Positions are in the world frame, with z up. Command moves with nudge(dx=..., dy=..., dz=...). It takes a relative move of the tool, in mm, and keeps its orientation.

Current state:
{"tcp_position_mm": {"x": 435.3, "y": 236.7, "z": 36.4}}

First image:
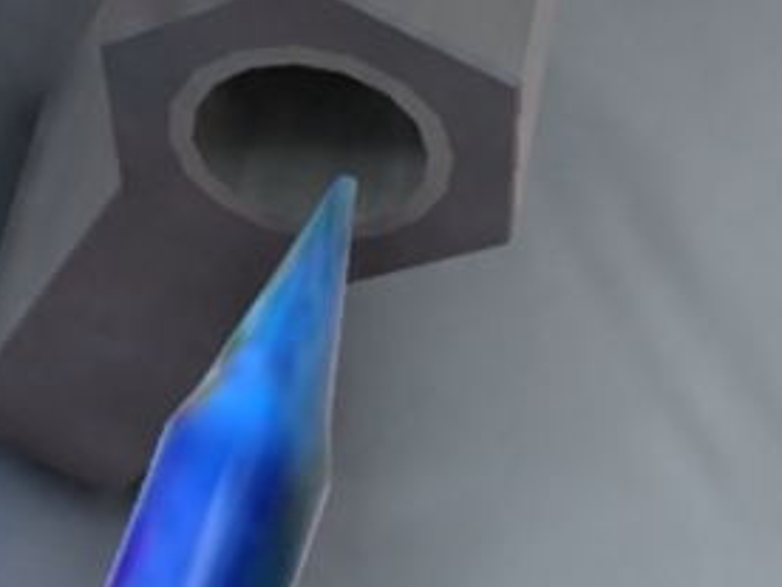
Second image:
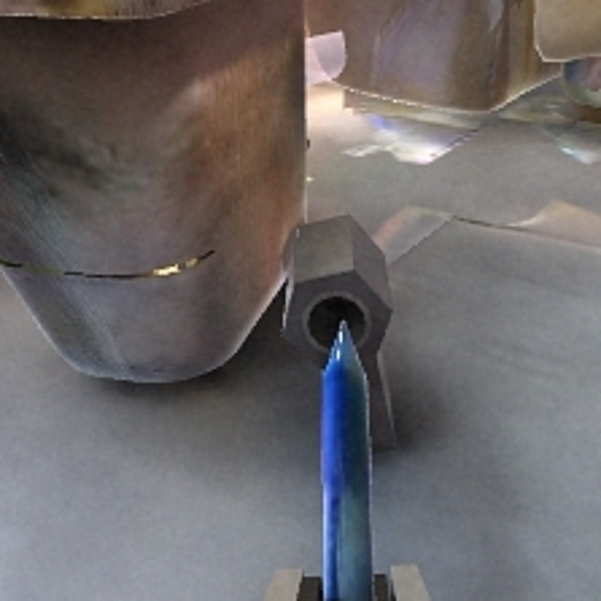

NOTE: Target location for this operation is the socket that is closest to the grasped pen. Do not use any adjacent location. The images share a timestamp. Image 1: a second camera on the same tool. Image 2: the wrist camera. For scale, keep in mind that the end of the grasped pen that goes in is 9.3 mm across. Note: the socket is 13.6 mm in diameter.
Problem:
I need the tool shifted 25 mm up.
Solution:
nudge(dx=0.0, dy=0.0, dz=25.0)
